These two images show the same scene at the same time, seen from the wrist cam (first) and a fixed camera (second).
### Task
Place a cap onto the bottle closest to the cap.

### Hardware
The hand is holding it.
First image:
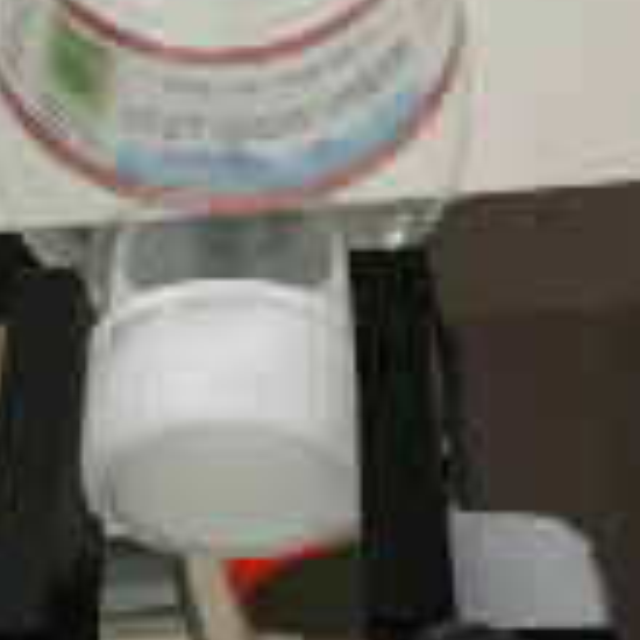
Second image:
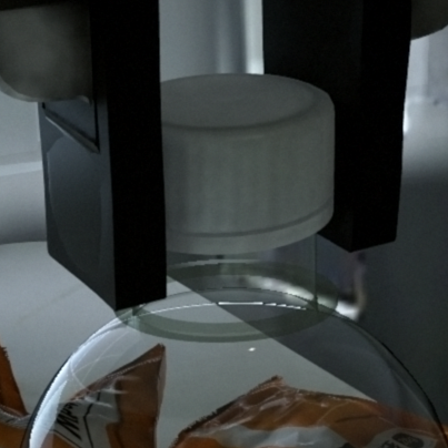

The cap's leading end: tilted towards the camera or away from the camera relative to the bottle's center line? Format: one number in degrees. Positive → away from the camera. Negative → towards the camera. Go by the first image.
-7

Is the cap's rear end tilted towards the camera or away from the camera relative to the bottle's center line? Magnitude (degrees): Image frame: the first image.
away, 7°

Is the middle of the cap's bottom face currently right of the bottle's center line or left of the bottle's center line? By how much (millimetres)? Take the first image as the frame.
0 mm

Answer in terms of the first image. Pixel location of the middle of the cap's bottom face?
(228, 361)

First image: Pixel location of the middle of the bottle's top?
(227, 276)

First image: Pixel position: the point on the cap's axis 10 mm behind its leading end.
(227, 451)

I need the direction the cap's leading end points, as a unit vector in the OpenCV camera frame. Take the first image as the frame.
[0.02, -0.72, 0.69]

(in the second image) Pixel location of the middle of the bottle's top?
(224, 290)

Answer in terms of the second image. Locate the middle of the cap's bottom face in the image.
(221, 209)

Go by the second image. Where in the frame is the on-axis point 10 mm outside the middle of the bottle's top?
(221, 218)

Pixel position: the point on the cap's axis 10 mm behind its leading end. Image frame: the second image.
(220, 135)

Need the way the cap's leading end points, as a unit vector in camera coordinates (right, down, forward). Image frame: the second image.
[0.05, 0.92, 0.40]

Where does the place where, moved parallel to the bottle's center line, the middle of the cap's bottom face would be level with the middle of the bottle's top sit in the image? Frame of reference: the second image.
(224, 291)

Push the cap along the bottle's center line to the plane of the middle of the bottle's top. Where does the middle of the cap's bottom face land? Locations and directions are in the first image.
(226, 279)

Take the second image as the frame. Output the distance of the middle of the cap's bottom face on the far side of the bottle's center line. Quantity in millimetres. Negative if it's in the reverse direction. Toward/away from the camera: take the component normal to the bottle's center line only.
0
